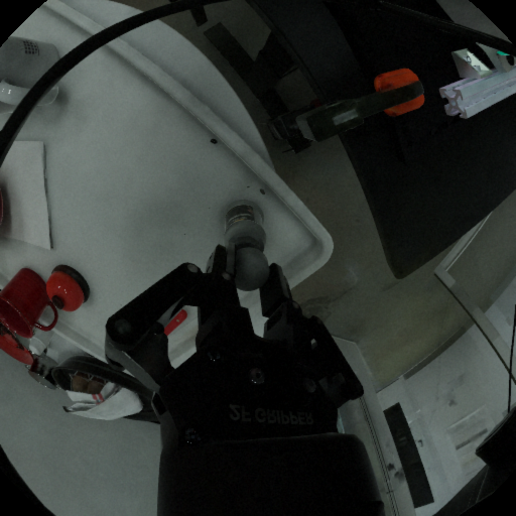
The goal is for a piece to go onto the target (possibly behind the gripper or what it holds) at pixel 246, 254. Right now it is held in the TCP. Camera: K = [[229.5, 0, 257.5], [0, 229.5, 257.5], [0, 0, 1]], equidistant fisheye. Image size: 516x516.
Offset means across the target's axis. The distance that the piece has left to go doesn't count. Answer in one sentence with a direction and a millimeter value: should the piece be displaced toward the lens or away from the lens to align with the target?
It should be displaced 1.8 mm away from the lens.

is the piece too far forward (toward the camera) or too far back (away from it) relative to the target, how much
too far forward, 1.8 mm

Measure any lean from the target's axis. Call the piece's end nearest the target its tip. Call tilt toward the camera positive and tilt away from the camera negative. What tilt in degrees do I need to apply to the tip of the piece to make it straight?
+10°

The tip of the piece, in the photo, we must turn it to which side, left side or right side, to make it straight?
right
